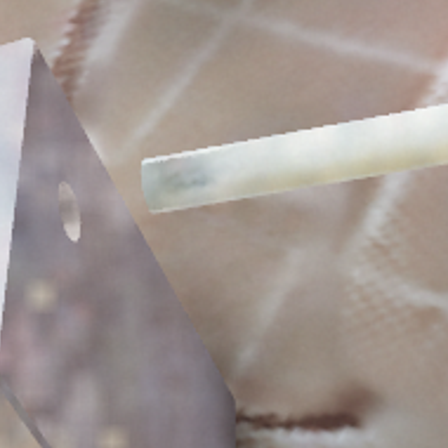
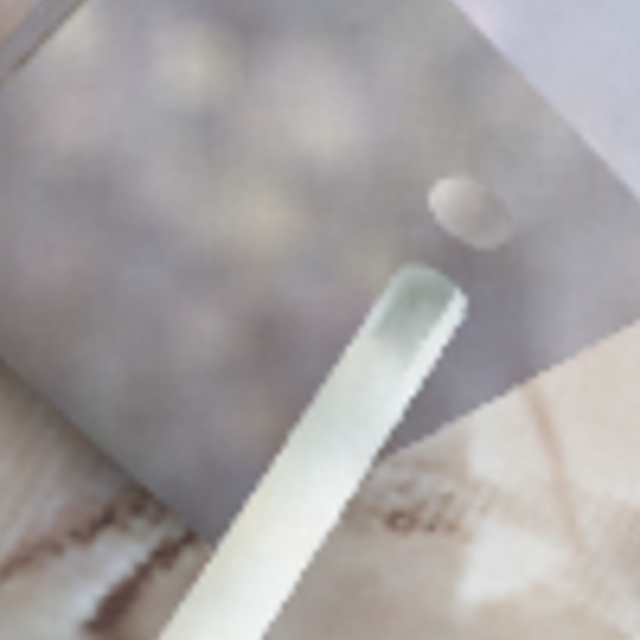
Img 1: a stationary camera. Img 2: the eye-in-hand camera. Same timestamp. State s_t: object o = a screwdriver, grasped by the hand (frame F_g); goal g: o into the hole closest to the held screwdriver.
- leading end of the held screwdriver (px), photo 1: (147, 187)
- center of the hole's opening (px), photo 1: (69, 210)
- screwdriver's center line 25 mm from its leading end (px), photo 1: (374, 141)
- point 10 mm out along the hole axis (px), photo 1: (151, 191)
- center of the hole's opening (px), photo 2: (471, 212)
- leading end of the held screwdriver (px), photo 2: (430, 293)
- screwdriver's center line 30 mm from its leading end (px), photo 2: (258, 586)
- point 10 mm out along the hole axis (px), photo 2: (421, 295)
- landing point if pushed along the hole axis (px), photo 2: (478, 213)
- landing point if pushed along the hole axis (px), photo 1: (68, 206)

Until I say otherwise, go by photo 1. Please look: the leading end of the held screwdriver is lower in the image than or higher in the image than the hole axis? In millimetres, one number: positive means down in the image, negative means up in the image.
-0.6

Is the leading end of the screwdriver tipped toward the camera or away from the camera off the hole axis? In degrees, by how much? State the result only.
toward, 5°

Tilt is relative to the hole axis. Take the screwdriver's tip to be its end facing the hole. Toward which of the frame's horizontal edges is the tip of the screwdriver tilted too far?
Toward the top edge

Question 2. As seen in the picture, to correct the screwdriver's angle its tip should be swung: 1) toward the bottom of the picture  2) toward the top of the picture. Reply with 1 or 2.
1
